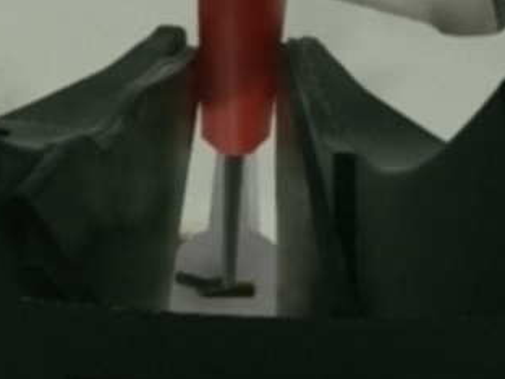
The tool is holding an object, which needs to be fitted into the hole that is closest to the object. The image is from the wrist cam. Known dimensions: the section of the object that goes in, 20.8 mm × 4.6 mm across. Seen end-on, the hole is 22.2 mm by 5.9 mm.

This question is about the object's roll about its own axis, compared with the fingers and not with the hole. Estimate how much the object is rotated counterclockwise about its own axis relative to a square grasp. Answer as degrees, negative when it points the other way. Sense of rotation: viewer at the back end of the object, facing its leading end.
5
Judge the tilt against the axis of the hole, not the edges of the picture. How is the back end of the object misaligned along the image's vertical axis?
Tilted up
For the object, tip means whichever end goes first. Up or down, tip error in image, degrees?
Down 8°
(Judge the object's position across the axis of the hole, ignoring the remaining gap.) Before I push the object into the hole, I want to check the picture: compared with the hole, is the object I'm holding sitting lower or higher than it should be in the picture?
lower
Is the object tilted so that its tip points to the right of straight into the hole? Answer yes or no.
no
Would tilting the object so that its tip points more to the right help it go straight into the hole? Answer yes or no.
yes
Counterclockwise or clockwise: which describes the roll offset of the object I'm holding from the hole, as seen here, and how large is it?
Counterclockwise, 5°.
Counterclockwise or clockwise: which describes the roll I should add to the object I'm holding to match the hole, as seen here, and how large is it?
Clockwise, 5°.
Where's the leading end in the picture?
[206, 288]
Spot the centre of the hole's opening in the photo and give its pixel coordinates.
[225, 289]
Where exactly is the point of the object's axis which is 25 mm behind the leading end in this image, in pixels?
[205, 264]
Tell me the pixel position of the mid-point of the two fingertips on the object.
[242, 26]
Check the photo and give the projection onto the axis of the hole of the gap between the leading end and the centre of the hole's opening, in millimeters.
15
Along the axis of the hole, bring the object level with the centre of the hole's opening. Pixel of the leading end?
[217, 295]
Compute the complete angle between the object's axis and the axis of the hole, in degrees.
17
